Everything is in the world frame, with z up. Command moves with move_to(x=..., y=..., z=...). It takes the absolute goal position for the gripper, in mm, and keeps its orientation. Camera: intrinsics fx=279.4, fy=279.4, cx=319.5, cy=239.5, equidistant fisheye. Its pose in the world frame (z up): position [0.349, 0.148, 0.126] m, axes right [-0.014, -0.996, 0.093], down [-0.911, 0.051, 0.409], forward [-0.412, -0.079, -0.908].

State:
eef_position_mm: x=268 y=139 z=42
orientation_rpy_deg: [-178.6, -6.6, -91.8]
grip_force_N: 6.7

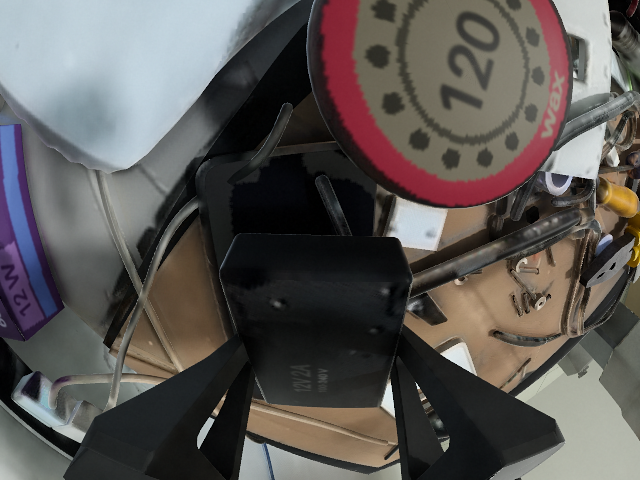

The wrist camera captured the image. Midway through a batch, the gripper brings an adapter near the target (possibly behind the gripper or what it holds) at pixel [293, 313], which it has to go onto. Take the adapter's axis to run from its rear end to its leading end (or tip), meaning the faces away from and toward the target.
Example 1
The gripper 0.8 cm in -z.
move_to(x=268, y=139, z=34)

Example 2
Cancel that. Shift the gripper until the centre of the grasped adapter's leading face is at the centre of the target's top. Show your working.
Now at x=268 y=139 z=42
Move by x=-10 y=14 z=-23
x: 268 - 10 = 258
y: 139 + 14 = 153
z: 42 - 23 = 19
Final answer: move_to(x=258, y=153, z=19)
